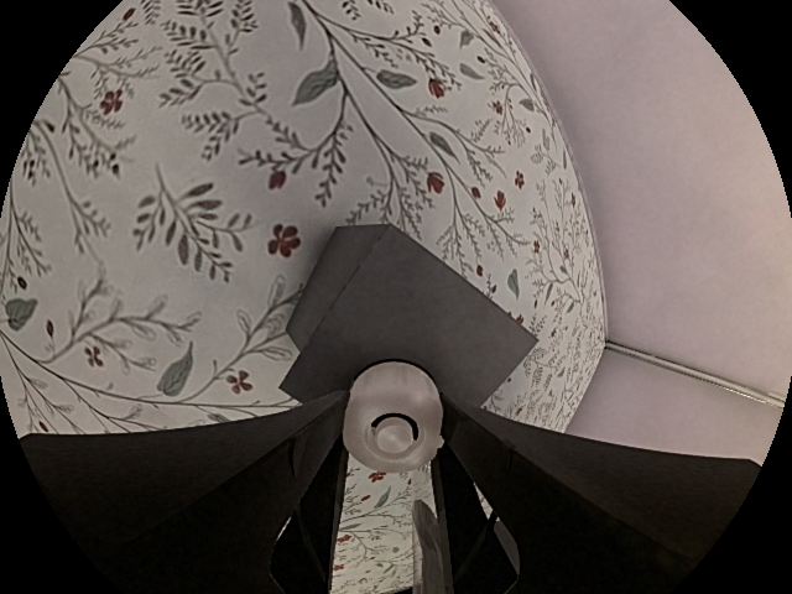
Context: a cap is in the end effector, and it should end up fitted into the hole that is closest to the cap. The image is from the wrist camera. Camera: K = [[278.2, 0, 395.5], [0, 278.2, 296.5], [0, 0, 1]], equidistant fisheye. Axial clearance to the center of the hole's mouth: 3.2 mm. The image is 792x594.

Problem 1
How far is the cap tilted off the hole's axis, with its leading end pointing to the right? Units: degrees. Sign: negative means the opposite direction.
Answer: 0

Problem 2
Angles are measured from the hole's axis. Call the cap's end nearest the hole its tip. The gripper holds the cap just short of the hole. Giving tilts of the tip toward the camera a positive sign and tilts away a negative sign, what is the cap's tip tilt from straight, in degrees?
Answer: -10°

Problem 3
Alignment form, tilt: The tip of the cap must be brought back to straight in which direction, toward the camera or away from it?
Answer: The tip must be brought back 10° toward the camera.
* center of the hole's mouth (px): (393, 397)
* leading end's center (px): (393, 403)
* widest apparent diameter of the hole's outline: 89 px
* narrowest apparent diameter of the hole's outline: 71 px
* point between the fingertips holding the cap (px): (392, 414)
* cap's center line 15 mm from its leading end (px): (394, 427)
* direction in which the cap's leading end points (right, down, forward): [-0.01, -0.06, 1.00]
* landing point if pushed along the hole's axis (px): (393, 398)
